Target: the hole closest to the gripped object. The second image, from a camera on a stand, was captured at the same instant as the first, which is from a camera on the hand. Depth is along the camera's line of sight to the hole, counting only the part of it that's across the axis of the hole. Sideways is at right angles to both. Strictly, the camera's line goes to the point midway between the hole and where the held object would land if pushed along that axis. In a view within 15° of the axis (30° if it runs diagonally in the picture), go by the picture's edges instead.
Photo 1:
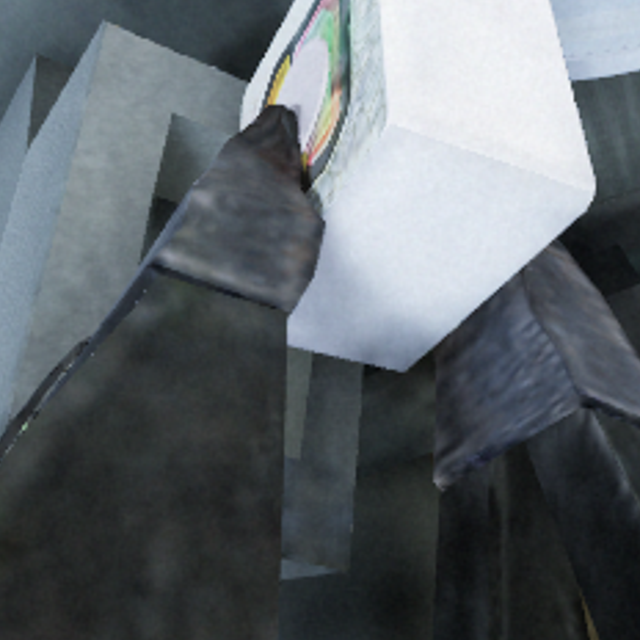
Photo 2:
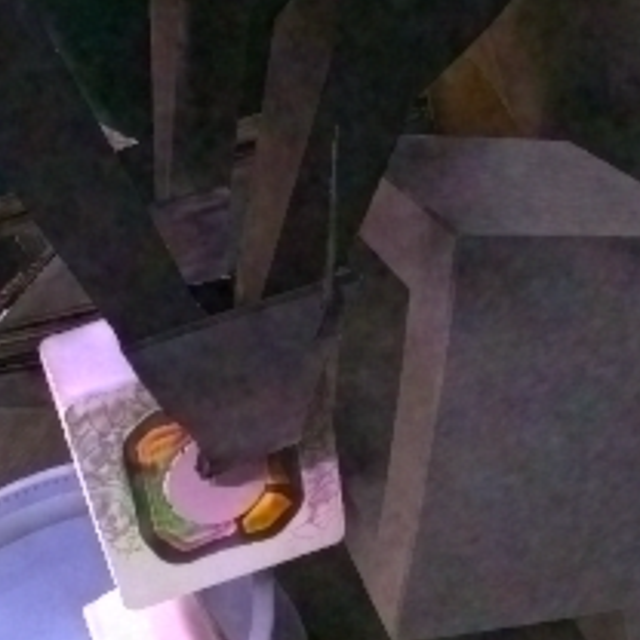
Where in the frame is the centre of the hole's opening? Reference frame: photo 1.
(233, 279)
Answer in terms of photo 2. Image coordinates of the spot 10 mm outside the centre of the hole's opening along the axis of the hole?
(300, 389)
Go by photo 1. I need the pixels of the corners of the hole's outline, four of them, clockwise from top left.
(169, 111), (330, 174), (302, 460), (109, 415)
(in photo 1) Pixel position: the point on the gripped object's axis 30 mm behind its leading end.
(437, 67)
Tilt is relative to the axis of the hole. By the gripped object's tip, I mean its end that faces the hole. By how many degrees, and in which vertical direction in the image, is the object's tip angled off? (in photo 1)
12° down
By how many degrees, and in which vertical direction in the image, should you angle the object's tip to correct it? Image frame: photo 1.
12° up
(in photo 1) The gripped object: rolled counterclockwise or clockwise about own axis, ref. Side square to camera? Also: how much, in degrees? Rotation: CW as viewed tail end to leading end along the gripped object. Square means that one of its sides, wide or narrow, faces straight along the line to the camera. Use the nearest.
Counterclockwise, 29°
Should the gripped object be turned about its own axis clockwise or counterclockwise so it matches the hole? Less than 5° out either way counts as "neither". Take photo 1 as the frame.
neither
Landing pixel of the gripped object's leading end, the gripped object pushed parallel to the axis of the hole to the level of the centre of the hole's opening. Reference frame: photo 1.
(292, 244)
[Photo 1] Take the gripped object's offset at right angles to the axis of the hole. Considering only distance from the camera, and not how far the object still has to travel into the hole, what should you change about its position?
Move it closer to the camera
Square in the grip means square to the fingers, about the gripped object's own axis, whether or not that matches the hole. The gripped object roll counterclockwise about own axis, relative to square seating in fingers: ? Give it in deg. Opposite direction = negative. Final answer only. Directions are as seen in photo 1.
+4
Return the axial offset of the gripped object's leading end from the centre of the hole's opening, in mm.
6.1 mm
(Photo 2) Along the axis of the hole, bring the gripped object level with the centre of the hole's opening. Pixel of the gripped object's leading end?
(344, 403)
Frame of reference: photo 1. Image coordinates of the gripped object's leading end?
(315, 228)
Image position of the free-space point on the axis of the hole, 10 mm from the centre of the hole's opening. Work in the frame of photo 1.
(270, 252)
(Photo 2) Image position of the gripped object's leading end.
(307, 406)
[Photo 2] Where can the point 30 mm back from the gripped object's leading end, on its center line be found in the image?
(125, 465)
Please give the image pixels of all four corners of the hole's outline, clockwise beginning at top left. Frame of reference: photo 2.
(348, 224), (411, 290), (376, 545), (328, 455)
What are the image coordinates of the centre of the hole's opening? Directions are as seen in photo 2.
(364, 384)
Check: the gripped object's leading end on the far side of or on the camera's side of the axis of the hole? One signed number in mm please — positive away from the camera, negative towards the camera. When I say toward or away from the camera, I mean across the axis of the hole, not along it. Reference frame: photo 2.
+10.5
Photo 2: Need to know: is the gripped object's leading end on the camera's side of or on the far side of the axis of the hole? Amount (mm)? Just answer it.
Far side, 10.5 mm
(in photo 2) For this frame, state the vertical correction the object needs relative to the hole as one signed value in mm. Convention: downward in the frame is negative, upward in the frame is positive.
+2.6 mm
